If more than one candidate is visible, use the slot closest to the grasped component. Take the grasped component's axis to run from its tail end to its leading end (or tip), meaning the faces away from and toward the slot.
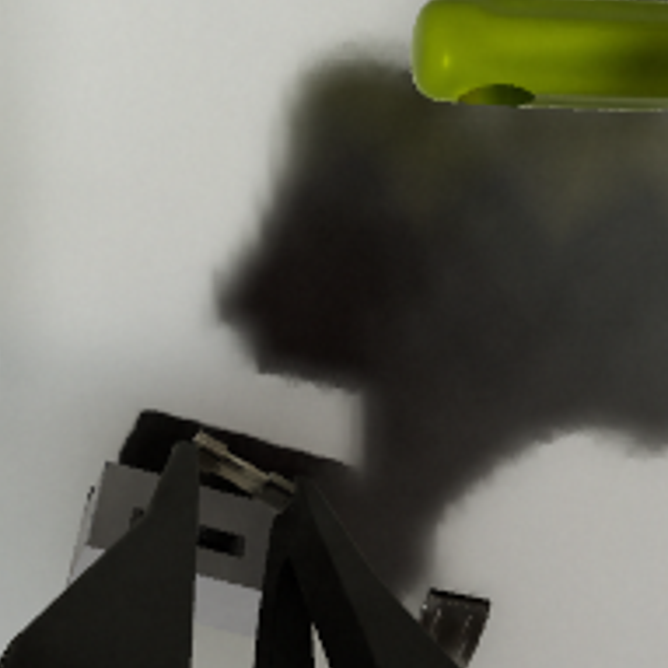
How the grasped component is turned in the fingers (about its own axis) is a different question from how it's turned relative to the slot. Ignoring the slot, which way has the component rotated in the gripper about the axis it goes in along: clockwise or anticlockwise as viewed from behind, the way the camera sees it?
clockwise

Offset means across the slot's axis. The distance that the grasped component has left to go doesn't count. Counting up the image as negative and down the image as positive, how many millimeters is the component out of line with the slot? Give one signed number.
+2.6 mm

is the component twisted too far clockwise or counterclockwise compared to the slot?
clockwise
